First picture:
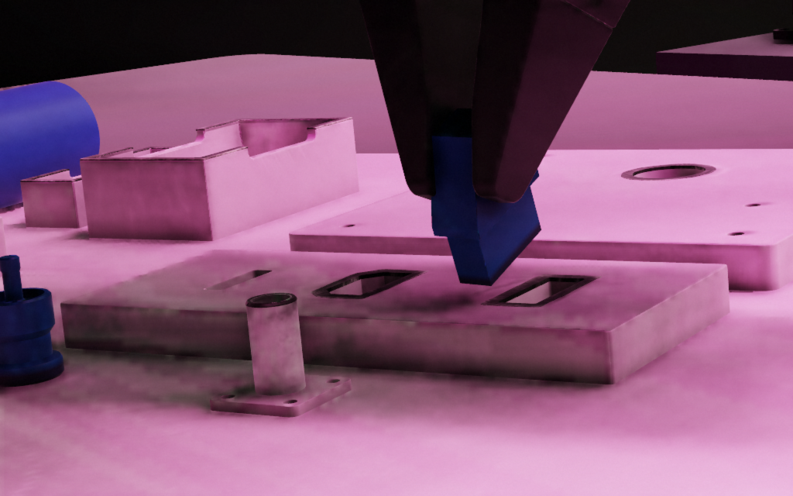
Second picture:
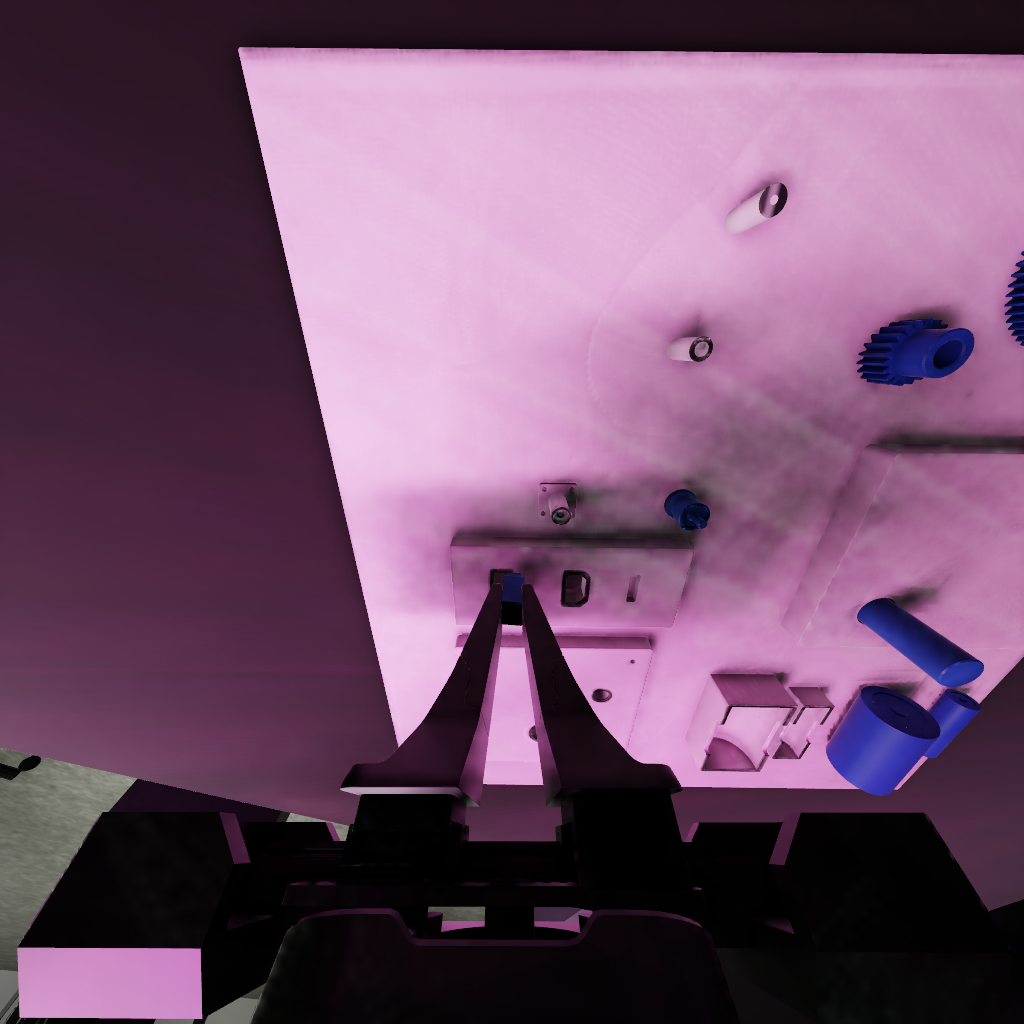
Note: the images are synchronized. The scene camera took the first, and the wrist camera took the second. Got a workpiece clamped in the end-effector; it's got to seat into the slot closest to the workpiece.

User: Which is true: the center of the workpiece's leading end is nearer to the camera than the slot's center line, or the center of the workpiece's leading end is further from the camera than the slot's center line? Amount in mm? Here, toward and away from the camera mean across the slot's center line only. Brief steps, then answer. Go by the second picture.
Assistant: The second picture: leading end at [512, 591], slot at [501, 588]
The first picture: leading end at [501, 256], slot at [542, 290]
Let g be the gap along the axis, d the offset away from the second picture's camera, and s the offset to the right in the second picture
s ≈ 5.5 mm
In the second picture it looks 1.1 mm out along the axis: 0.63 g + 0.78 d - 0.02 s = 1.1
In the first picture it looks 6.5 mm out along the axis: 0.98 g + 0.19 d + 0.11 s = 6.5
Solving: g = 6.8 mm, d = -3.9 mm
=> Nearer, 3.9 mm
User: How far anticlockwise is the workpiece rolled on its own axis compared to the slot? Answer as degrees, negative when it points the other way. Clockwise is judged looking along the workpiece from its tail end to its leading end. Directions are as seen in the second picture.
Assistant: -4
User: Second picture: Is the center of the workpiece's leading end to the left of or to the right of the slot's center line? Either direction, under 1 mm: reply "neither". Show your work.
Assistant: Leading end at [512, 591], slot at [501, 588]
Gap along the axis ≈ 6.8 mm
Pushed straight in, it lands at [512, 582]
Its miss has a component of 11.0 px to the right
Scale that way ≈ 2.0 px/mm
Offset = 11.0 / 2.0 = 5.5 mm
=> Right
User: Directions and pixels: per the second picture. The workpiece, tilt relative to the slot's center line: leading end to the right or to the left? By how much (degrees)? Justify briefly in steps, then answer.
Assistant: Leading end at [512, 591]
20 mm back along its center line: [512, 607]
If it were straight, that would be at [512, 621]
The difference has a component of 1.0 px to the left
At about 2.36 px/mm, that's 1.0 / 2.36 = 0.4 mm
Its tail end leans asin(0.4 / 20) = 1° that way, so its leading end points to the right
=> Right, 1 deg
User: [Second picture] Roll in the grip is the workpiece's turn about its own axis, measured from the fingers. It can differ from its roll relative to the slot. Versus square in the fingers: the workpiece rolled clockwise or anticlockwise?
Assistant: Clockwise
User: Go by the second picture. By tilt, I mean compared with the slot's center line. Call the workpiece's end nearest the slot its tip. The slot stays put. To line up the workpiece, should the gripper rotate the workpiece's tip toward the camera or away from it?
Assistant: Rotate the tip 20° toward the camera.
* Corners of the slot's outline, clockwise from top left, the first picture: [496, 302], [548, 277], [586, 278], [535, 303]
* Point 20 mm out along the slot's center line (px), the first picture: [533, 177]
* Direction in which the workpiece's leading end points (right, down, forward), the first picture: [0.25, 0.85, 0.47]
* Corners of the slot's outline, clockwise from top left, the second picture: [493, 572], [509, 572], [509, 603], [494, 603]
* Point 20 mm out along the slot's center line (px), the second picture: [500, 616]
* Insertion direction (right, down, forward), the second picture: [0.01, -0.44, 0.90]
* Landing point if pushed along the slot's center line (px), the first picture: [504, 294]
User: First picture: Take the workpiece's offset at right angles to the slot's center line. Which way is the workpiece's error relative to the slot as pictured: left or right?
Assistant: Left
